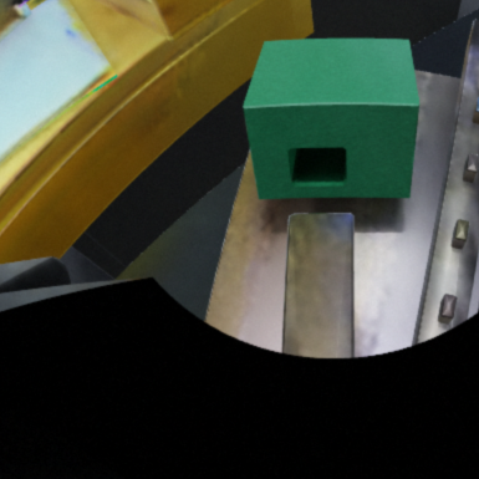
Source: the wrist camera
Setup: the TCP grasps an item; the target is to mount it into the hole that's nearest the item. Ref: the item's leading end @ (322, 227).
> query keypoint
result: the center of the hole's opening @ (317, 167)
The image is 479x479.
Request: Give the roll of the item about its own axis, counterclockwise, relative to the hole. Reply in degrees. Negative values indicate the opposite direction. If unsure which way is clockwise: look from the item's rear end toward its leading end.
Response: 0

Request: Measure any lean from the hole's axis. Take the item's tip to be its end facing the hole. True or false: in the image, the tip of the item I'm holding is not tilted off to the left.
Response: False

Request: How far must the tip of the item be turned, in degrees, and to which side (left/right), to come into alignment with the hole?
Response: 2 degrees, right

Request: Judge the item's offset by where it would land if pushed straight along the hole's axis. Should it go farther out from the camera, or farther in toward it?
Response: Farther out from the camera, 4.6 mm.

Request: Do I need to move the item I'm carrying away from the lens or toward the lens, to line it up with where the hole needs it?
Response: I need to move it away from the lens.

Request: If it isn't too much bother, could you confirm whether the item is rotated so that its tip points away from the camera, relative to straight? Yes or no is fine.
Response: No

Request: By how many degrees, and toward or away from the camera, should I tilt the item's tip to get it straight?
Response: 11 degrees, away from the camera.
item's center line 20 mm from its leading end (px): (320, 286)
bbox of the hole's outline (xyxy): [287, 147, 346, 186]
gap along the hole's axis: 34.8 mm
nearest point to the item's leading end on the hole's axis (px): (311, 237)
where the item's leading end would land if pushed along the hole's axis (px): (327, 157)
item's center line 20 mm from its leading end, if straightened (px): (319, 278)
